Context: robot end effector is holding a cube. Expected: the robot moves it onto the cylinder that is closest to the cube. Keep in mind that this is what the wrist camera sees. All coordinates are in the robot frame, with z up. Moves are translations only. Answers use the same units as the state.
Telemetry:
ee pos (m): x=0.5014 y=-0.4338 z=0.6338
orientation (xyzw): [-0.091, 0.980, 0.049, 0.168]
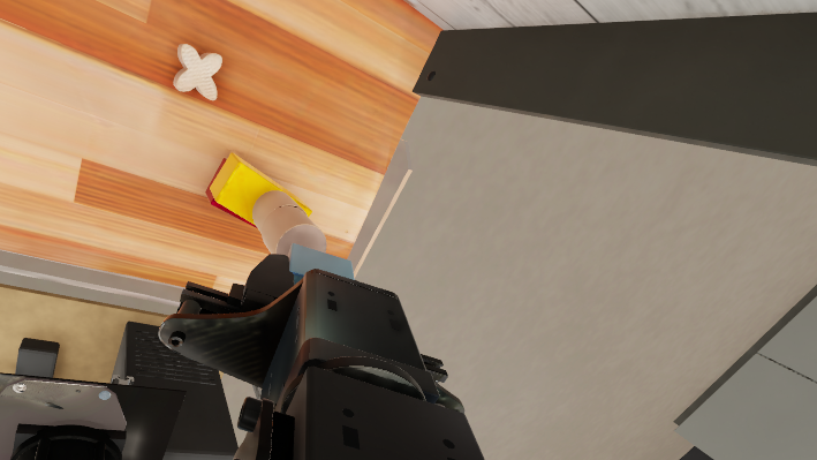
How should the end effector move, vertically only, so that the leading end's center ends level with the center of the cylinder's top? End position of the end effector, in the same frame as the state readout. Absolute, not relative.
x=0.5014 y=-0.4338 z=0.6052
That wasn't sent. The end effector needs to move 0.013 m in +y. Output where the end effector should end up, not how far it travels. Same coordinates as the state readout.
x=0.5014 y=-0.4208 z=0.6338
